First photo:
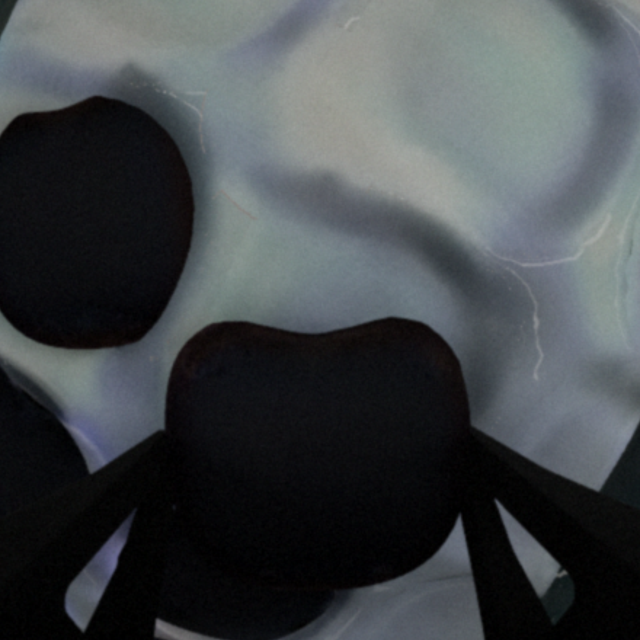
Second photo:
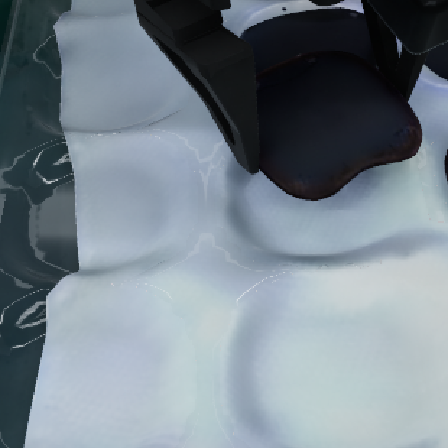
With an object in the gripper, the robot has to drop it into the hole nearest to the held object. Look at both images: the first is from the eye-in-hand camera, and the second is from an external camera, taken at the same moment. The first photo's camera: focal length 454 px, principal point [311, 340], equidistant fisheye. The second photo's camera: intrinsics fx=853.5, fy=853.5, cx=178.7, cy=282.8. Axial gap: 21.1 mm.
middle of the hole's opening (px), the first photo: [370, 386]
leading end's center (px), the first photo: [315, 461]
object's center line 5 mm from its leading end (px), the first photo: [314, 469]
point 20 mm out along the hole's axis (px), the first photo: [380, 417]
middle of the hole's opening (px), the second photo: [307, 186]
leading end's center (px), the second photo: [324, 123]
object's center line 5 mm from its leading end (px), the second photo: [325, 115]
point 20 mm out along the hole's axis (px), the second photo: [307, 154]
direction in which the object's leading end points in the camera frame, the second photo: [0.05, 0.51, 0.86]
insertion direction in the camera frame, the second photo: [0.13, 0.62, 0.78]
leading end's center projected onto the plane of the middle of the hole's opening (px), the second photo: [324, 157]
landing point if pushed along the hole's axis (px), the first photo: [315, 422]

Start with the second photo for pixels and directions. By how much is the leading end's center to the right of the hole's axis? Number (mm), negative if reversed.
7.5

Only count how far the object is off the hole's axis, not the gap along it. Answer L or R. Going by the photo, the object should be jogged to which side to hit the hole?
L

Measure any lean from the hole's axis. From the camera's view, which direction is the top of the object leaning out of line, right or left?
Right

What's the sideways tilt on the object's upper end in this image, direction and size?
Right, 5°

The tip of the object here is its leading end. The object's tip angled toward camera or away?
away

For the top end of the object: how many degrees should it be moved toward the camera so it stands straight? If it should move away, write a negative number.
-7°

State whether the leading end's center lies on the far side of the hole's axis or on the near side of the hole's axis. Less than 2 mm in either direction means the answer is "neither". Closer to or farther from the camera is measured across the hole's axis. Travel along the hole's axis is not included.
far side

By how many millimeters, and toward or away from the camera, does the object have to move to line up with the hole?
18.1 mm toward the camera.

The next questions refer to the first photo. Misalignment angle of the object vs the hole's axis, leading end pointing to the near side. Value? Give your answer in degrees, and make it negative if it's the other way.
-9

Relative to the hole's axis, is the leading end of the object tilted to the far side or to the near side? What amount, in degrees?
far side, 9 deg
